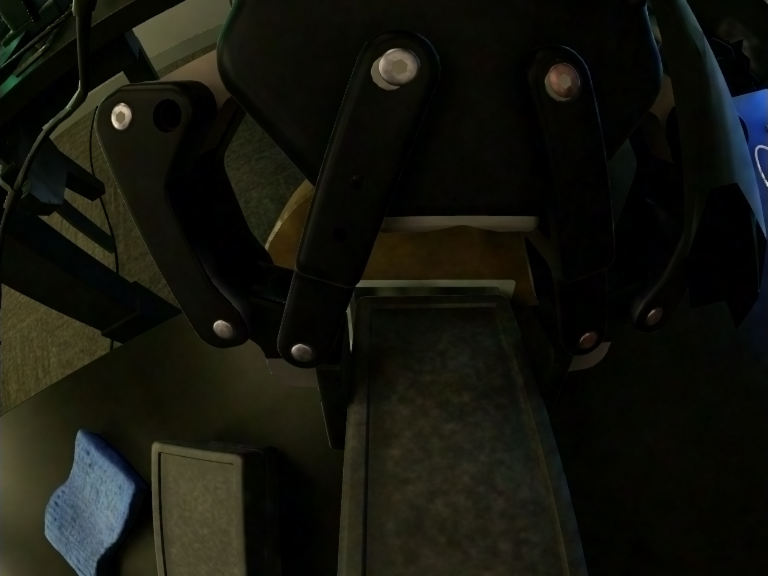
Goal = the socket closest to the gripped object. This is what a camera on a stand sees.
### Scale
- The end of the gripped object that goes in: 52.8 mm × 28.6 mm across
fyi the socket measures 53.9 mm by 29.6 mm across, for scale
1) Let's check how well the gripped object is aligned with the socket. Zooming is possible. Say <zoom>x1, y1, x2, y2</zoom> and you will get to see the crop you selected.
<zoom>260, 176, 660, 576</zoom>
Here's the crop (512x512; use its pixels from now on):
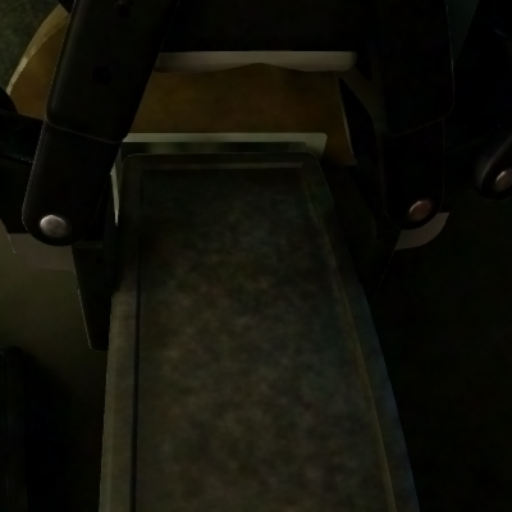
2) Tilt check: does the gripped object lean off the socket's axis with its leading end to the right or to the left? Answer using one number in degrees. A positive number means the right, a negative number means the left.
-1
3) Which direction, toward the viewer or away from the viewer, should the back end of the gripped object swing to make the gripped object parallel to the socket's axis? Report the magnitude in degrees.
0°
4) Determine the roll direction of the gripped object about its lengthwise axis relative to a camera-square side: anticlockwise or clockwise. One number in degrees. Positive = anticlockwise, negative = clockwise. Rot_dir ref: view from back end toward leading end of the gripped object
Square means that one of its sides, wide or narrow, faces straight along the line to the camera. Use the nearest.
-10
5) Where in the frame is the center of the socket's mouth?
(209, 181)
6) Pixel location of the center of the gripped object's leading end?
(218, 187)
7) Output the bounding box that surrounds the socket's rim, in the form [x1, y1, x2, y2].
[112, 141, 308, 216]
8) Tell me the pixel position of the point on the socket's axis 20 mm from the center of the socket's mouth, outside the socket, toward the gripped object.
(214, 234)
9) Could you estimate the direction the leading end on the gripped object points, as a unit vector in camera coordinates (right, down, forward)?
[0.00, -0.63, 0.78]
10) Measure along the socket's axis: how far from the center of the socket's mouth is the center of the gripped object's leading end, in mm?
3 mm
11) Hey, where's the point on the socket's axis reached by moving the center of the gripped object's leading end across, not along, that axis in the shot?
(210, 189)
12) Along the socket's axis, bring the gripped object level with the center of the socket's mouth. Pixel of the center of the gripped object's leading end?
(217, 180)
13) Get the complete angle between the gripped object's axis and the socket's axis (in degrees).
1
